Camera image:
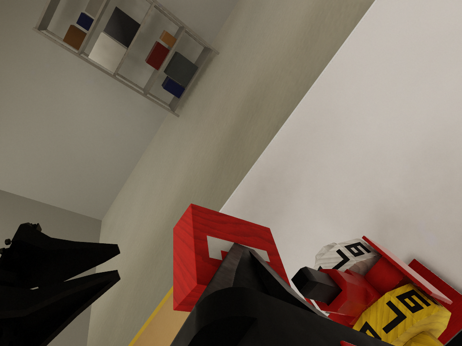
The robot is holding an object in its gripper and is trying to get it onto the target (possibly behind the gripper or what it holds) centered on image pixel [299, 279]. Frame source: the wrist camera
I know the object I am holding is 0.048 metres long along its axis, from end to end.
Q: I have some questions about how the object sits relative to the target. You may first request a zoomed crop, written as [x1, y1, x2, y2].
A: [210, 200, 350, 340]
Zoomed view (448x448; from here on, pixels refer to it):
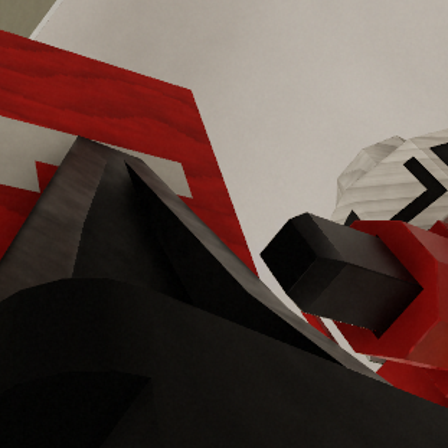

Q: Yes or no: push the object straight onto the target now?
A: No. Swing the object's tail end 3° toward the top of the picture and 6° toward the viewer, pivoting on its leading end. Twist it 9° anticlockwise, as seen from its tail end. Then guide it straight on.

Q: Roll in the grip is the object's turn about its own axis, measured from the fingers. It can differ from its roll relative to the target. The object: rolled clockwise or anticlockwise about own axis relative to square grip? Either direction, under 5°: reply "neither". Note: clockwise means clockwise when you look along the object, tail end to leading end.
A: clockwise
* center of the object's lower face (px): [191, 225]
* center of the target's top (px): [287, 254]
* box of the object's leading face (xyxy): [128, 88, 276, 386]
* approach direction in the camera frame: [0.75, 0.40, 0.53]
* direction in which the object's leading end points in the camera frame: [0.83, 0.34, 0.45]
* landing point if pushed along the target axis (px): [287, 254]
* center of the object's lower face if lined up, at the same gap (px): [191, 225]
